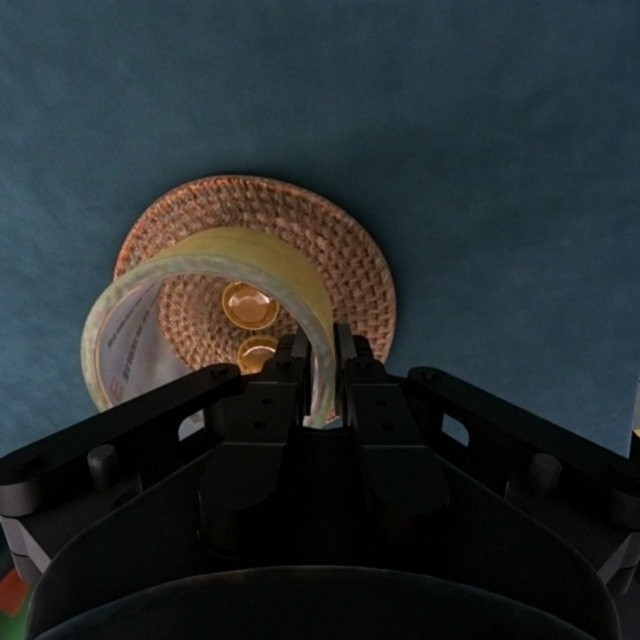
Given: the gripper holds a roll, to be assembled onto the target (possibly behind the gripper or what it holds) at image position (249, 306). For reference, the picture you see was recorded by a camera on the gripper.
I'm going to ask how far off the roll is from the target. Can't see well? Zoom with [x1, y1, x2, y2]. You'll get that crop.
[140, 180, 430, 470]
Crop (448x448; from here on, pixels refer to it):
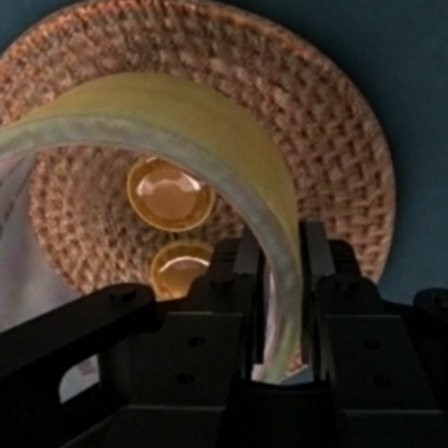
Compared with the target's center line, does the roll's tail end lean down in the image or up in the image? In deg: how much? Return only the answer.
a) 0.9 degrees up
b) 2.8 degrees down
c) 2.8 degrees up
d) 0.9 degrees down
c
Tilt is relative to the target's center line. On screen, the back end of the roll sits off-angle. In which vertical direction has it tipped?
Up
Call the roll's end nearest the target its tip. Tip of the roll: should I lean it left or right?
Right.
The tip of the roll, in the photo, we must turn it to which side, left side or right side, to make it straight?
right
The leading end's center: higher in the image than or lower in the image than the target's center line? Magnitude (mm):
0.1 mm lower
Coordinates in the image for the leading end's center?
(154, 217)
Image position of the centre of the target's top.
(168, 195)
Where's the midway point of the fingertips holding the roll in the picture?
(283, 265)
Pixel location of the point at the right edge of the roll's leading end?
(297, 218)
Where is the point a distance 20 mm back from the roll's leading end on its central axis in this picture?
(139, 245)
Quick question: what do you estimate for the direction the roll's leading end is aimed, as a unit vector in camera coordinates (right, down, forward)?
[0.00, -0.39, 0.92]
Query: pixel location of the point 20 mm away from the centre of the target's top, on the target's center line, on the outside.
(152, 221)
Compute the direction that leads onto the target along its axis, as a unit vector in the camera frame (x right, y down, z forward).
[0.08, -0.43, 0.90]
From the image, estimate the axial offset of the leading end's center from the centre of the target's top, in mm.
17.1
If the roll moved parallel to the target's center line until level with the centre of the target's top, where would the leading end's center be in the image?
(167, 195)
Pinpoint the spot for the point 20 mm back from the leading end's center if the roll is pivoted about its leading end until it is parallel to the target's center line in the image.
(134, 248)
